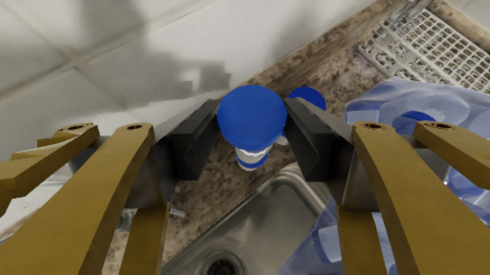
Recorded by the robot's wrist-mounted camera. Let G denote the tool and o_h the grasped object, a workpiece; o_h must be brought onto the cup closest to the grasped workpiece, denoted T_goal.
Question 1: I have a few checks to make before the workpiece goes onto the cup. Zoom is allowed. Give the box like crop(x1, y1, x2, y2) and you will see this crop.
crop(190, 60, 310, 180)
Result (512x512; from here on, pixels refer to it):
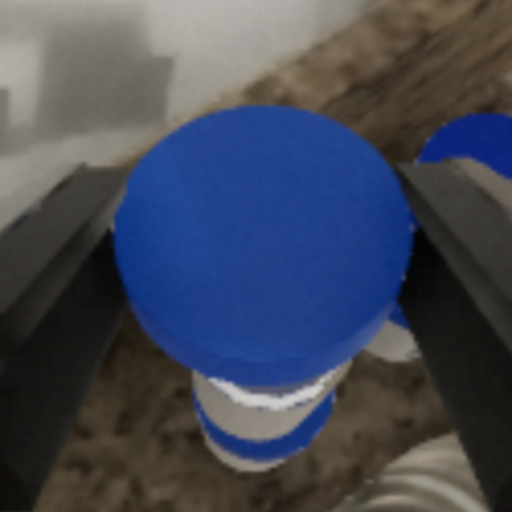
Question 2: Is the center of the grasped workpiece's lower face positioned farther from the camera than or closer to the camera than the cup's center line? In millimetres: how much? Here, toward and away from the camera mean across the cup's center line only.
Closer, 13.1 mm
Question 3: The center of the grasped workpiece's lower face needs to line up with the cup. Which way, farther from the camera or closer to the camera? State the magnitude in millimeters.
Farther, 13.1 mm
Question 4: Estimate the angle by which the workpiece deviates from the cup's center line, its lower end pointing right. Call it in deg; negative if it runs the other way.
5.5
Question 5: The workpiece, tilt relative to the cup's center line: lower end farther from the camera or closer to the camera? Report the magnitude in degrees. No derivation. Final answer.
Closer, 3.9°
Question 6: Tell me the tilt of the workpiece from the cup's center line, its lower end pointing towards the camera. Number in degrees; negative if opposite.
3.9
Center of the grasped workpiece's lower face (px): (261, 255)
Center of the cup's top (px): (271, 328)
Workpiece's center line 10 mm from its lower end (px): (261, 223)
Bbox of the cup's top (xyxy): [194, 258, 347, 403]
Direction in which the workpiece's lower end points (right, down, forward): [0.03, 0.40, 0.92]
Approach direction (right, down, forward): [-0.05, 0.31, 0.95]
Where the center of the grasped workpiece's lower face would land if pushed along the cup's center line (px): (238, 370)
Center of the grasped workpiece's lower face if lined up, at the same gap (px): (311, 194)
